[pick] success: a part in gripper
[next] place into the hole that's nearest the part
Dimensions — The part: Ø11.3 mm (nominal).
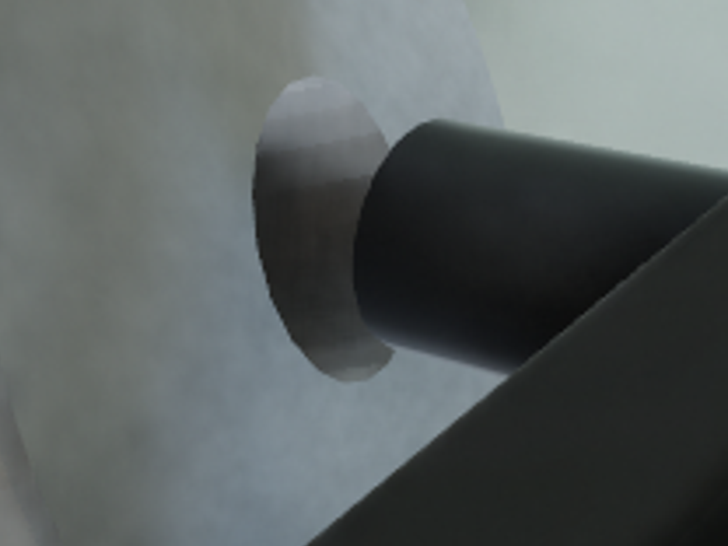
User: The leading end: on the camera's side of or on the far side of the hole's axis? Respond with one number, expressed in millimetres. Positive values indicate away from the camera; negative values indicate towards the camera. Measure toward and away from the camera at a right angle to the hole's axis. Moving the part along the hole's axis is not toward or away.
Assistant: -4
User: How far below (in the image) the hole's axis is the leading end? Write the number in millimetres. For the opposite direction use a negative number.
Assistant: 1
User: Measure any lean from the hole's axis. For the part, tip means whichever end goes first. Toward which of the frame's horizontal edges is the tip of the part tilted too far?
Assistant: Toward the top edge
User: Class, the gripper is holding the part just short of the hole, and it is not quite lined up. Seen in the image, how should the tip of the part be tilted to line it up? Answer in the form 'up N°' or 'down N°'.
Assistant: down 19°
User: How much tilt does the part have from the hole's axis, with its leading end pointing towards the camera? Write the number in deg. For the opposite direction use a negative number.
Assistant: -10
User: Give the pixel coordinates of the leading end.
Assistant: (426, 233)
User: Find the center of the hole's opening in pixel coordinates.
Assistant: (341, 227)
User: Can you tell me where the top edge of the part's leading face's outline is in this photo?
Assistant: (439, 117)
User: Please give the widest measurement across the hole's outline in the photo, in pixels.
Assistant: 308
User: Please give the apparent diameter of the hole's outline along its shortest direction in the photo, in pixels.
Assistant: 155
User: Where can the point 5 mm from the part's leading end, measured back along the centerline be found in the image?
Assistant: (514, 252)
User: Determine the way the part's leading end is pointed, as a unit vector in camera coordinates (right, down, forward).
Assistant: [-0.90, -0.15, 0.41]
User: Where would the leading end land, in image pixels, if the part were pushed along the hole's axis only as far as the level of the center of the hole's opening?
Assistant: (302, 255)
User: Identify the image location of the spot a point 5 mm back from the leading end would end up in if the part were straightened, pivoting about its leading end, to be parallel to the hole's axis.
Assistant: (520, 216)
